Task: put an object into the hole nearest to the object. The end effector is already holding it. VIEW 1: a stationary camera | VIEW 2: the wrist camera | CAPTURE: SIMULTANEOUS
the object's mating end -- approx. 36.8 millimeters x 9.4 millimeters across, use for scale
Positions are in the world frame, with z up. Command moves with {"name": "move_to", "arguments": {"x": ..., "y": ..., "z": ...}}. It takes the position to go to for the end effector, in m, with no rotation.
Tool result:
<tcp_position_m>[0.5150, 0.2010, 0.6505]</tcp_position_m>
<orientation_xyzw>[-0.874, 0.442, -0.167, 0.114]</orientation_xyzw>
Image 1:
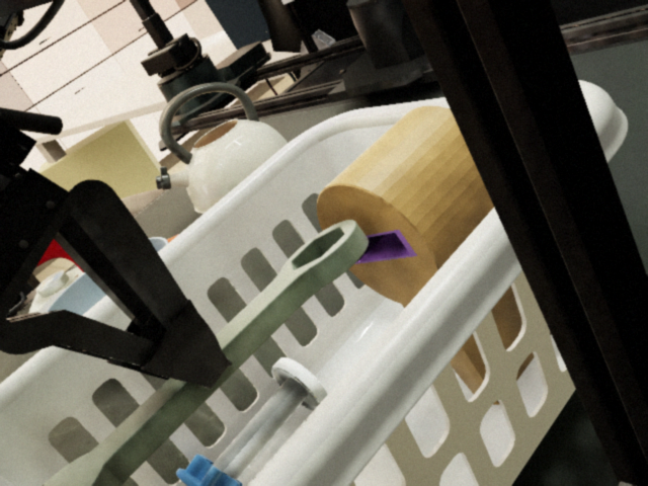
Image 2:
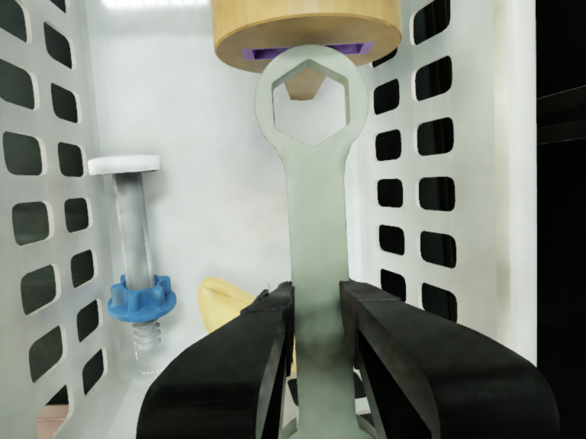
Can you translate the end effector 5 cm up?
{"name": "move_to", "arguments": {"x": 0.5150, "y": 0.2010, "z": 0.7005}}
